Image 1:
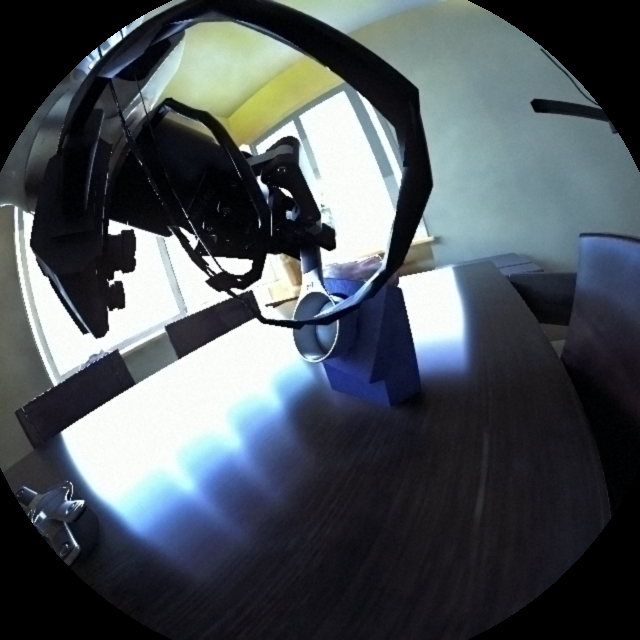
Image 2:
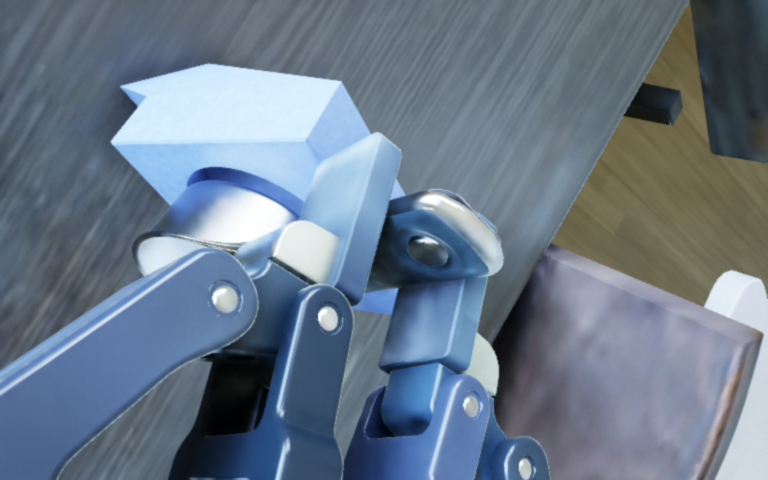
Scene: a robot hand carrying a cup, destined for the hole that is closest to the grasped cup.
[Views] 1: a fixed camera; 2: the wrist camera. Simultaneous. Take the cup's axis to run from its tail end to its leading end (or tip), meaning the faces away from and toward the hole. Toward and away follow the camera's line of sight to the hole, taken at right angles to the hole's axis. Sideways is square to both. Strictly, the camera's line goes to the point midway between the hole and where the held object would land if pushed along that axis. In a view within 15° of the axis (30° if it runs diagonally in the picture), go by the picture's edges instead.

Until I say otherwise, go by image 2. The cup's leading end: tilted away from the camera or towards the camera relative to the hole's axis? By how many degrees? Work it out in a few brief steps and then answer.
If it were straight, the cup would be seen about 66° from end-on
It's seen about 63° from end-on
Its tail end leans 66 - 63 = 3° towards the camera, so its leading end points away from the camera
Final answer: away, 3°
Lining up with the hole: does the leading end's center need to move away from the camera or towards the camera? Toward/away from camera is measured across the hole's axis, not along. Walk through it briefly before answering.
Image 2: leading end at (258, 234), hole at (265, 226)
Image 1: leading end at (334, 327), hole at (335, 324)
Let g be the gap along the axis, d the offset away from image 2's camera, and s the offset to the right in image 2
s ≈ -0.7 mm
In image 2 it looks 3.2 mm out along the axis: 0.9 g + 0.43 d = 3.2
In image 1 it looks 2.9 mm across the axis (down is positive): 0.86 d - 0.5 s = 2.9
Solving: g = 2.1 mm, d = 3.0 mm
Final answer: towards
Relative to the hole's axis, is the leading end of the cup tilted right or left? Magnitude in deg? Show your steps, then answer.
Leading end at (258, 234)
10 mm back along its center line: (243, 258)
If it were straight, that would be at (243, 259)
The difference has a component of 0.1 px right
At about 3.23 px/mm, that's 0.1 / 3.23 = 0.0 mm
Its tail end leans asin(0.0 / 10) = 0° that way
Final answer: 0°
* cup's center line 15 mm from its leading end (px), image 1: (321, 326)
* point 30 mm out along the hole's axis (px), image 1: (309, 323)
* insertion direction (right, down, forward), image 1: [0.74, 0.02, 0.67]
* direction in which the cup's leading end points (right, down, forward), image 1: [0.75, 0.06, 0.66]
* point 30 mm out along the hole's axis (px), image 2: (218, 305)
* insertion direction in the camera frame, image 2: [0.38, -0.79, 0.49]
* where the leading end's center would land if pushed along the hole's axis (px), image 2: (261, 228)
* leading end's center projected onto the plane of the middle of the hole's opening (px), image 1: (336, 327)
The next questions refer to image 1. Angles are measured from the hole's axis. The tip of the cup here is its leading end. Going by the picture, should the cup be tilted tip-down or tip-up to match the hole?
tip-up
